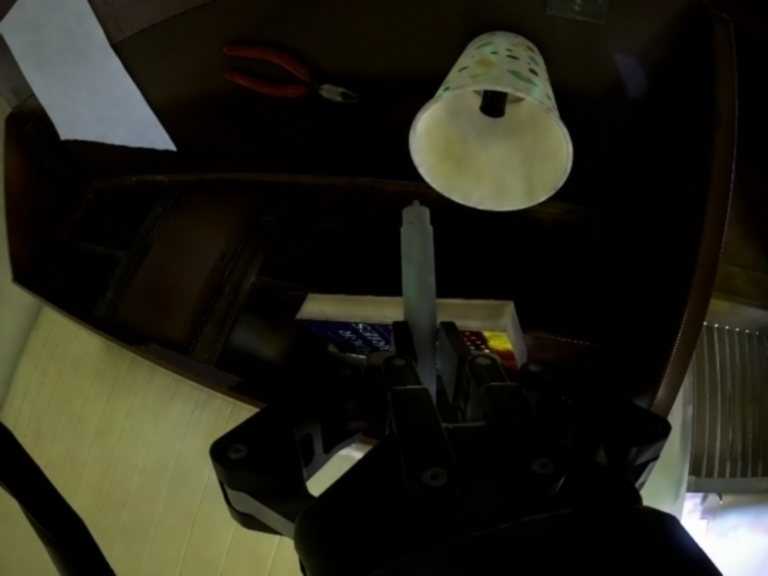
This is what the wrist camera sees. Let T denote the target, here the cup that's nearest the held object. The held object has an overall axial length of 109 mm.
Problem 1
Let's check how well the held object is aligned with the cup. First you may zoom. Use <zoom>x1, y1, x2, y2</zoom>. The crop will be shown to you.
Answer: <zoom>290, 0, 670, 380</zoom>
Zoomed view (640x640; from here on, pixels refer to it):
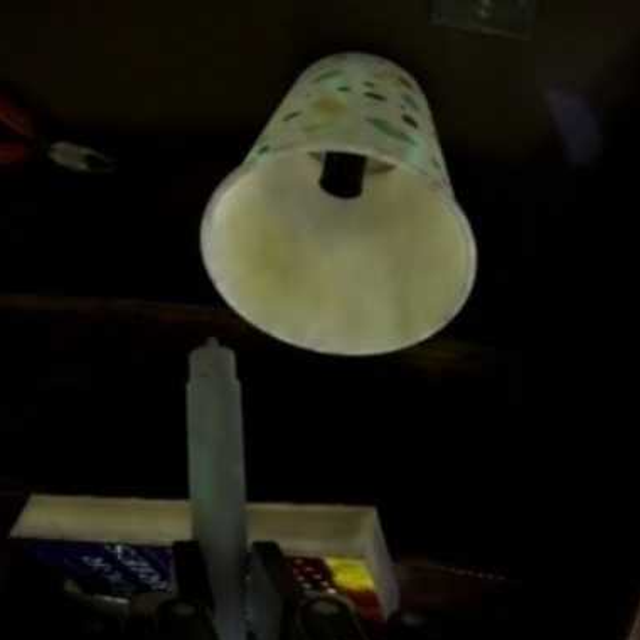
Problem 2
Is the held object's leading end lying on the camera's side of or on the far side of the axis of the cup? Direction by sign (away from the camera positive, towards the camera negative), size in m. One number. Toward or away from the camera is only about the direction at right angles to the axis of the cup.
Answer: 0.0159
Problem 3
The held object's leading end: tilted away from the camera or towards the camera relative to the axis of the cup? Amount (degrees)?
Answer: towards, 11°
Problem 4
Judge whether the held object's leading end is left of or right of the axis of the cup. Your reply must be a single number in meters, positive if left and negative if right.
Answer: 0.0329
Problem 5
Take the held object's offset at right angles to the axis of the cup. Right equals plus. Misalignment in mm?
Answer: -32.9 mm
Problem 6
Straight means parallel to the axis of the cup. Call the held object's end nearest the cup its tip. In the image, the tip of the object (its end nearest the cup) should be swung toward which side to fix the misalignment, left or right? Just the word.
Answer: right
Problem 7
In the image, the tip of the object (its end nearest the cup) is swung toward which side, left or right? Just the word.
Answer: left
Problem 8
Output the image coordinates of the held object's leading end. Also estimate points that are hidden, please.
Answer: [211, 338]
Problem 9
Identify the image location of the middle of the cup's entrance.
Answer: [337, 263]
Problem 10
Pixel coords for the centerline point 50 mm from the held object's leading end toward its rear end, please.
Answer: [217, 494]
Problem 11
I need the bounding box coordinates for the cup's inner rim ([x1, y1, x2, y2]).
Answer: [210, 151, 466, 349]
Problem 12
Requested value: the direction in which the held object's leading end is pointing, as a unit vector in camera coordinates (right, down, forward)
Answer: [0.00, -0.96, 0.27]
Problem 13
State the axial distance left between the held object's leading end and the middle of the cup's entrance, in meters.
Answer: 0.0308 m
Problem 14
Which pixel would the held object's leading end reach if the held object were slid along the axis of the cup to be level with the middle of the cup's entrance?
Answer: [231, 272]
